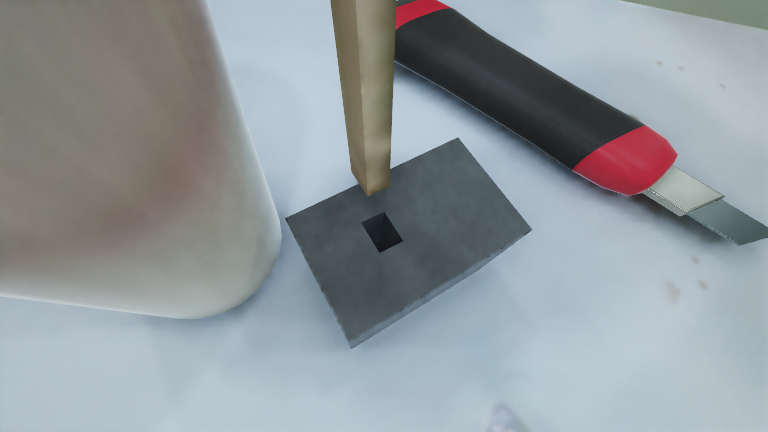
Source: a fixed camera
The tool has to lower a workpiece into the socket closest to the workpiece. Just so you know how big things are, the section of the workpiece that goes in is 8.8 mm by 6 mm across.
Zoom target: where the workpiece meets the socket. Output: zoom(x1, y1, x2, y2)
zoom(240, 110, 460, 330)
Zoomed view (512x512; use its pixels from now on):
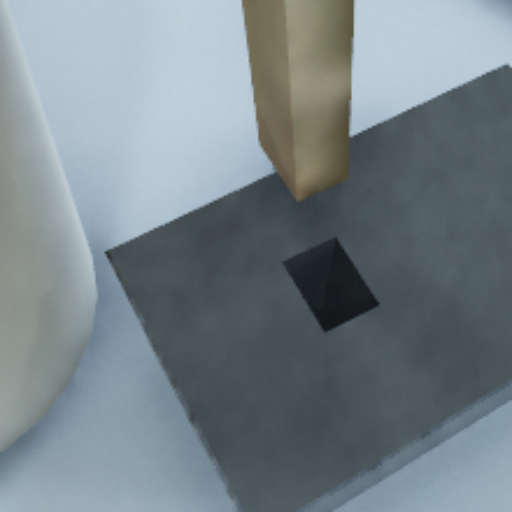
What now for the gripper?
Swing the workpiece's back end 4.8° right and 6.5° to the near side, pivoting on its leading end. Shift the workpiece 4.8 mm right and 9.8 mm to the near side. Then push it straight in.
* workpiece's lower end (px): [303, 162]
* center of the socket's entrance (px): [330, 283]
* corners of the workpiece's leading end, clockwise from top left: [259, 146], [307, 124], [347, 179], [298, 203]
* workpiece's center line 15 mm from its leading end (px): [298, 60]
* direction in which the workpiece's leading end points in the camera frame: [-0.01, 0.52, 0.86]
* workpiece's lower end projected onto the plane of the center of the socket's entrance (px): [299, 201]
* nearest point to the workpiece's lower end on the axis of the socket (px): [337, 251]
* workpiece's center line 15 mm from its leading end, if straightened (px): [310, 76]
